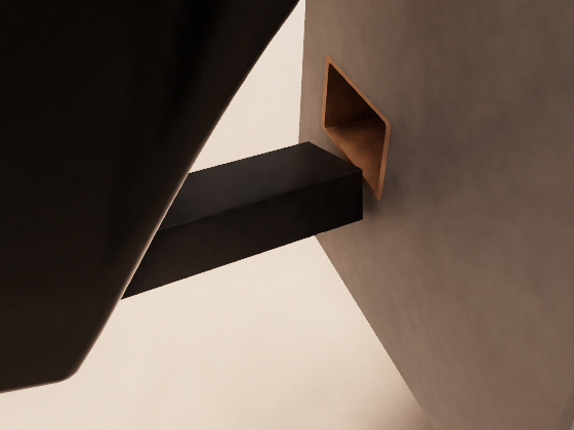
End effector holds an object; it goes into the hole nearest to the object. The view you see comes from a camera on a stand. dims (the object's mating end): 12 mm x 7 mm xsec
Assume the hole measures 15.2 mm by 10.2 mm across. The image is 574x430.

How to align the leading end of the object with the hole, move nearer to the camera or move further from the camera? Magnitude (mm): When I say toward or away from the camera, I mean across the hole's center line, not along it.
Nearer, 5 mm
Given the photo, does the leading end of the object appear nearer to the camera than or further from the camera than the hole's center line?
Further
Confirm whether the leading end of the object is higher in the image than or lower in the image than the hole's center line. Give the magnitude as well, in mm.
Lower, 6 mm
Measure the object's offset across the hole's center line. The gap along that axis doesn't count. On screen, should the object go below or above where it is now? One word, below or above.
above
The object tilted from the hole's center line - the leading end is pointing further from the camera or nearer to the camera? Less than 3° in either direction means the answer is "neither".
Further
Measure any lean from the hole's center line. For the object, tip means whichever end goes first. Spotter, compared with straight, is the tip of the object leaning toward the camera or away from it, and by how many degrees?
Away from the camera, 10°
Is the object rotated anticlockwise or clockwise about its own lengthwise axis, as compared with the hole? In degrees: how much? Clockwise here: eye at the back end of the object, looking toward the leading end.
Anticlockwise, 15°
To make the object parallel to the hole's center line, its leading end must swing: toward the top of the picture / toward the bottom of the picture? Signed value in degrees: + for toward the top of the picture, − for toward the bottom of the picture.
-3
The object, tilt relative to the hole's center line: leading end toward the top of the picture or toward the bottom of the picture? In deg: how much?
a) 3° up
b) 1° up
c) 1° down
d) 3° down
a
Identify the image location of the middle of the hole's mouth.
[352, 125]
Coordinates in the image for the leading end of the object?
[335, 178]
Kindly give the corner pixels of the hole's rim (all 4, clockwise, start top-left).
[328, 61], [386, 124], [377, 194], [324, 126]
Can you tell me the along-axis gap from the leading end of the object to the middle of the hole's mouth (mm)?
2 mm
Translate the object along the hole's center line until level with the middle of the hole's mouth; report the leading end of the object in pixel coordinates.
[346, 175]
